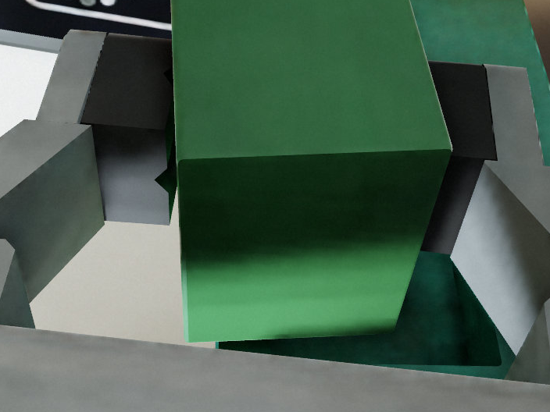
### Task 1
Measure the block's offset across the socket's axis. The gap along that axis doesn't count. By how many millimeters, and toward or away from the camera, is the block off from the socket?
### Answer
3 mm toward the camera.
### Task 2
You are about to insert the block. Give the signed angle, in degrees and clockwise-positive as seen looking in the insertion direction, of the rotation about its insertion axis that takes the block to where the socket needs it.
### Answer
+4.1°
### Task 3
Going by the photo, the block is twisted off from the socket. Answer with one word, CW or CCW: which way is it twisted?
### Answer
CCW
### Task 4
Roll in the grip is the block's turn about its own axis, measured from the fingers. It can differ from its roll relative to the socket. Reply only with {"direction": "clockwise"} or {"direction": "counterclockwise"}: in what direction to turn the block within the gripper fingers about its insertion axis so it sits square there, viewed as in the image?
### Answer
{"direction": "clockwise"}
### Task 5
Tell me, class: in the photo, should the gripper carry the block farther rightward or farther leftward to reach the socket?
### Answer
It should carry it farther rightward.
